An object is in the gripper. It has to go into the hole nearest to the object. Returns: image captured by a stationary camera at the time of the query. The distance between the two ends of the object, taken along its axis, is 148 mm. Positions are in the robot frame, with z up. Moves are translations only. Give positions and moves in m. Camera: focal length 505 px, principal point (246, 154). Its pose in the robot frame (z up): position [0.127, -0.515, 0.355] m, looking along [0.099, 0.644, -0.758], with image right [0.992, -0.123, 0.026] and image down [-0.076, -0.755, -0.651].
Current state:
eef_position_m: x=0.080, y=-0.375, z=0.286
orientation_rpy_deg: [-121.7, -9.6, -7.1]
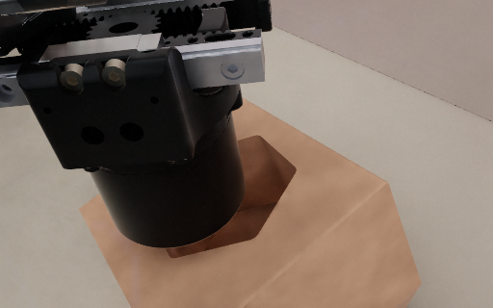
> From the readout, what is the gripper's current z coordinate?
0.286
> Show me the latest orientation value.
[-121.7, -9.6, -7.1]
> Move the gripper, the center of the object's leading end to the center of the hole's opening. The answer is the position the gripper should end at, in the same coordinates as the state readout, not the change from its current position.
x=0.094, y=-0.374, z=0.285
